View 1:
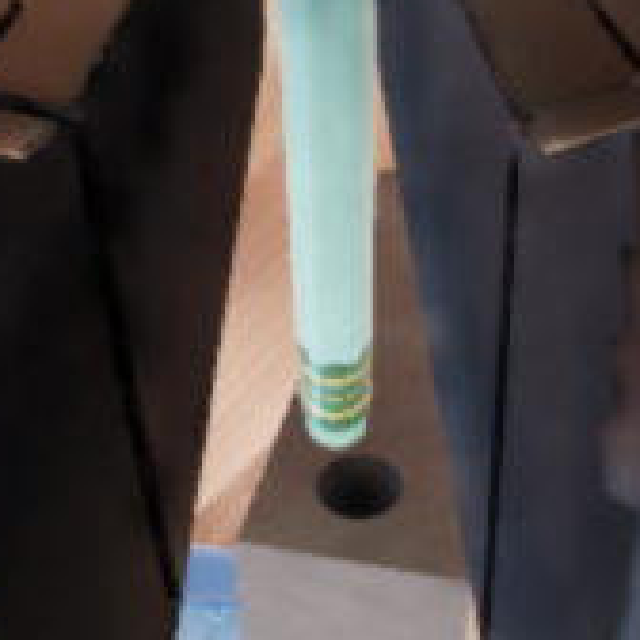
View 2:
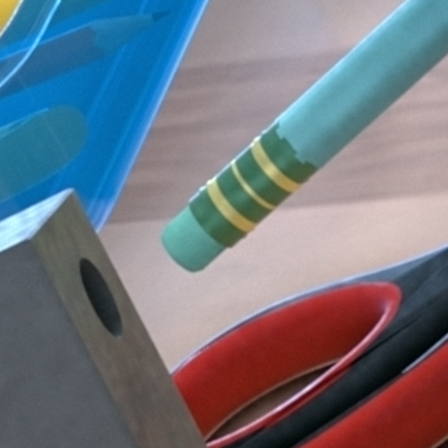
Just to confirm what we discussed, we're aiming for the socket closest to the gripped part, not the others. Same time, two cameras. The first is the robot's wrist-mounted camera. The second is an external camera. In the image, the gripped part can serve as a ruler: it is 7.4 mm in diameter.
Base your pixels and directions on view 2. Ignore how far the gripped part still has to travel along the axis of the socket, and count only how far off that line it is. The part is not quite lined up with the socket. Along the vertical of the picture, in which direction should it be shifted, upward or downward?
Downward
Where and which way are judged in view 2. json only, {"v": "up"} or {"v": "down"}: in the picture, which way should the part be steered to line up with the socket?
{"v": "down"}
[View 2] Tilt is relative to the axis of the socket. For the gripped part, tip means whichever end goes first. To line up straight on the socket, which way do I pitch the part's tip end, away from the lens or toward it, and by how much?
Toward the lens, 6°
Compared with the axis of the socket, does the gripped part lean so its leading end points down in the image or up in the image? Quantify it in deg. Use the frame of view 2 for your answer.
16° down
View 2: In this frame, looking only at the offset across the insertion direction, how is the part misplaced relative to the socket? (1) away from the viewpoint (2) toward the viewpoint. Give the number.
1
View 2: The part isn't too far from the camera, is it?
Yes, it is.
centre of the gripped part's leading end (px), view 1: (336, 426)
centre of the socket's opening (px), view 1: (359, 486)
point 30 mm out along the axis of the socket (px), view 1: (359, 282)
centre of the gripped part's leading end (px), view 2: (177, 254)
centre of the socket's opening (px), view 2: (101, 297)
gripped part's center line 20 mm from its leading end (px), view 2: (304, 139)
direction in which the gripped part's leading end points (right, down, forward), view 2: [-0.70, 0.63, 0.34]
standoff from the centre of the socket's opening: 9.5 mm
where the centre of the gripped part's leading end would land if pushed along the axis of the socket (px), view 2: (103, 289)
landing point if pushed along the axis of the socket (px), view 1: (337, 484)
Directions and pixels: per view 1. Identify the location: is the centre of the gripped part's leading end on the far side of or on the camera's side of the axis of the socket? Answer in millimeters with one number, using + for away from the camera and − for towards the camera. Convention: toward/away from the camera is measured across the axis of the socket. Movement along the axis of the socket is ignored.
0.3
